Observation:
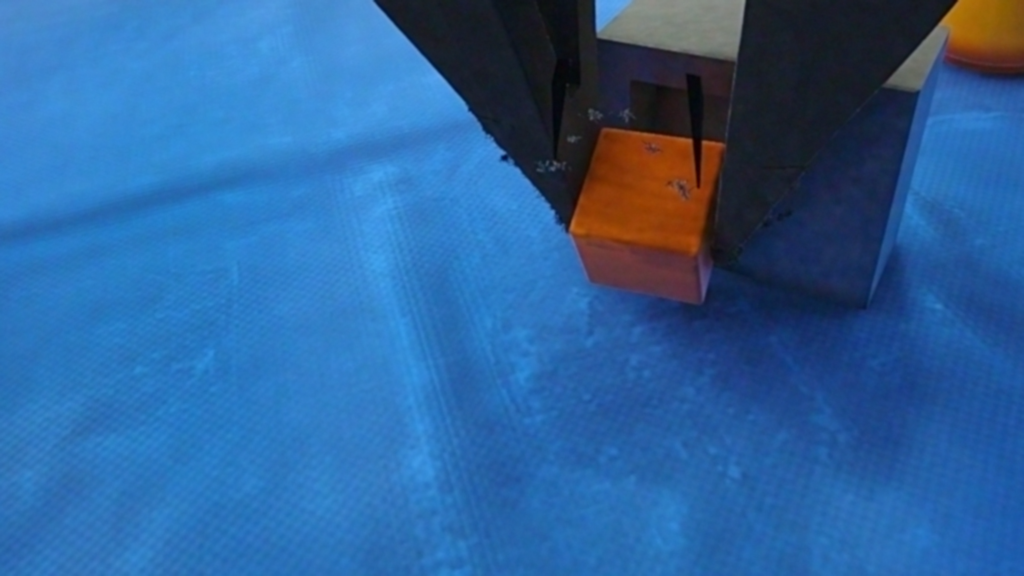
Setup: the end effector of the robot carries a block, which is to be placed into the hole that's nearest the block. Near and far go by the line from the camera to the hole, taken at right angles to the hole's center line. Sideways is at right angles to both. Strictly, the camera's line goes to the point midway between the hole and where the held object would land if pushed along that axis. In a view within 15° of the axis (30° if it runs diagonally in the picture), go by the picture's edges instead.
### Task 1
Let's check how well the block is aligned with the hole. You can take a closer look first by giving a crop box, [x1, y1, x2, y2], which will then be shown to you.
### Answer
[520, 10, 840, 330]
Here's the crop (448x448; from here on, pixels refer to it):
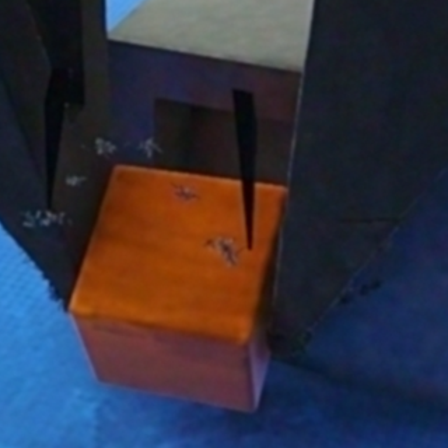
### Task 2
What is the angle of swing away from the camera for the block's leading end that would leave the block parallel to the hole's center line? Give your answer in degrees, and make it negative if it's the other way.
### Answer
19
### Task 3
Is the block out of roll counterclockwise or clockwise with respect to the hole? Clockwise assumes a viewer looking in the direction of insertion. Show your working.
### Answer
Across its leading end, its midline runs from (125, 207) to (290, 231)
Matched to the hole, that would run from (126, 209) to (290, 229)
So it's rolled about 3° clockwise
Answer: Clockwise
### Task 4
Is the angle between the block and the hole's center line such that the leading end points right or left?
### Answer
Left
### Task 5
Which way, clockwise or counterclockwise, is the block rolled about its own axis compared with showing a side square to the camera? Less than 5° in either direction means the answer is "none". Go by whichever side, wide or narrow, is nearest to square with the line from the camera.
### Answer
Counterclockwise
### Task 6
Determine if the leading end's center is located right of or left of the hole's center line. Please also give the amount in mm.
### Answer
Left, 0.2 mm
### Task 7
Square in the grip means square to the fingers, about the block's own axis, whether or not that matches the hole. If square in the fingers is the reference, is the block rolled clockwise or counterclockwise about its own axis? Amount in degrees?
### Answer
0°
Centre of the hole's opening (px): (232, 188)
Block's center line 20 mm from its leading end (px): (173, 336)
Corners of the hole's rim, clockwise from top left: (153, 96), (323, 128), (308, 278), (153, 240)
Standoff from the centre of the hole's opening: 9.4 mm
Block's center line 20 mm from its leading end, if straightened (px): (148, 292)
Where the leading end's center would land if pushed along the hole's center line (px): (230, 188)
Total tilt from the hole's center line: 27°
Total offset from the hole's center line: 0.2 mm
